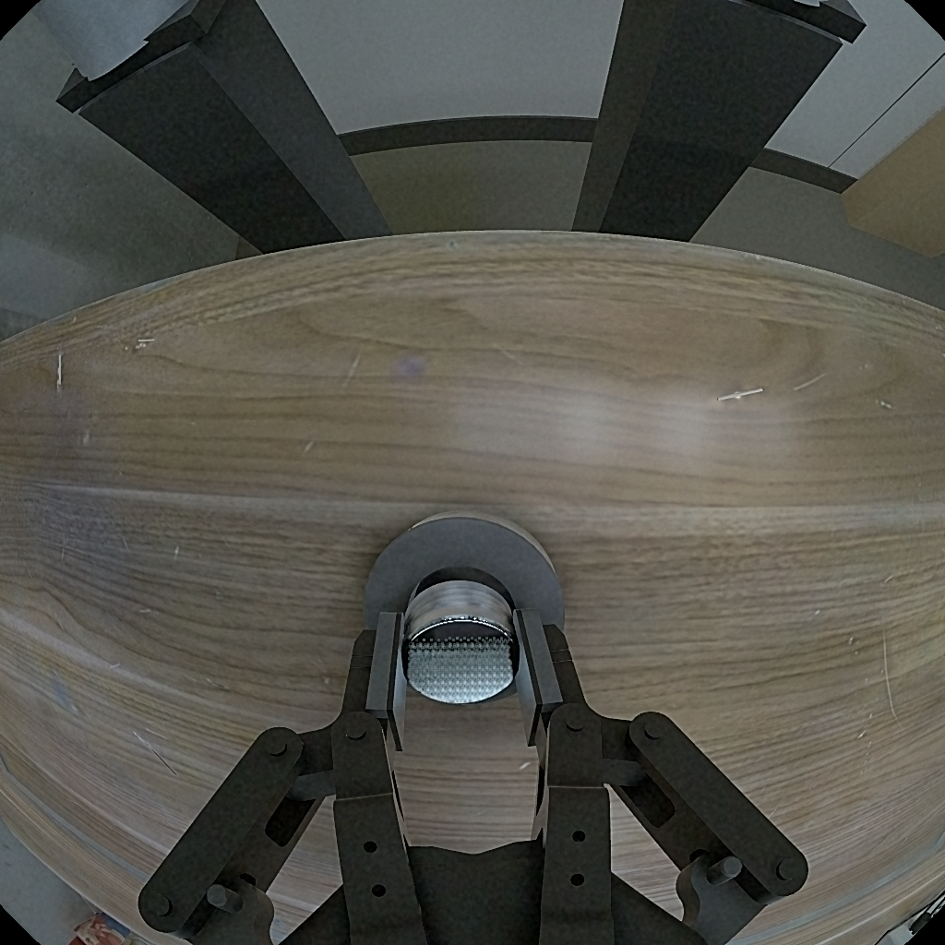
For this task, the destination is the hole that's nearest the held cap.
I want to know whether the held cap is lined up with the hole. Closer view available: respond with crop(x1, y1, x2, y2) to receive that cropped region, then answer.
crop(310, 480, 550, 720)
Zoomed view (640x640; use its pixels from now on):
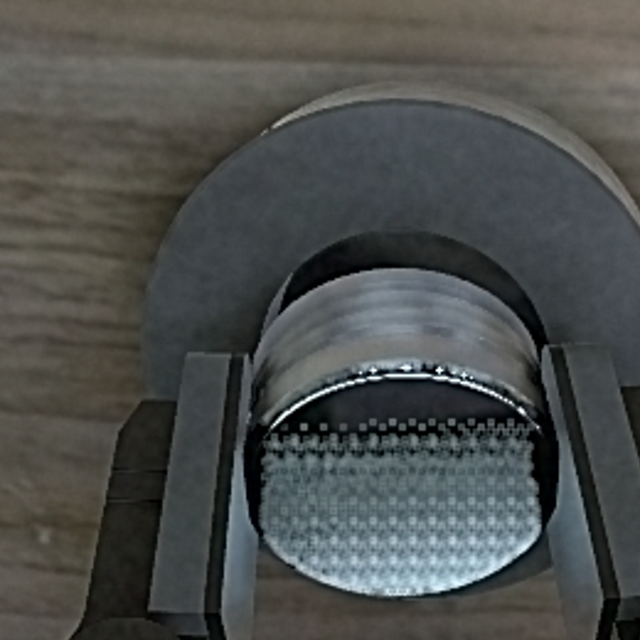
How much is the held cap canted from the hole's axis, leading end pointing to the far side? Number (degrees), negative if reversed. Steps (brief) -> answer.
Leading end at (396, 390)
10 mm back along its center line: (399, 443)
If it were straight, that would be at (385, 422)
The difference has a component of 17.3 px to the far side
At about 7.86 px/mm, that's 17.3 / 7.86 = 2.2 mm
Its back end leans asin(2.2 / 10) = 13° that way, so its leading end points to the near side
Answer: -13
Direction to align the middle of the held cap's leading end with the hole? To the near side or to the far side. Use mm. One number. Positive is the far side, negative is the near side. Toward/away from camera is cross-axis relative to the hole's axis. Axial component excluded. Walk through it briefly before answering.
Leading end at (396, 390), hole at (403, 370)
Gap along the axis ≈ 6.1 mm
Pushed straight in, it lands at (402, 372)
Its miss has a component of 2.2 px to the far side
Scale that way ≈ 7.29 px/mm
Offset = 2.2 / 7.29 = 0.3 mm
Answer: -0.3
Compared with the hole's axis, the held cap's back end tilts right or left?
right
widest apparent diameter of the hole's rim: 294 px
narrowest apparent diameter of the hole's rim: 267 px
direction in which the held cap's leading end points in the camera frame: [-0.06, -0.31, 0.95]
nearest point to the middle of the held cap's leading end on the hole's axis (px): (397, 388)
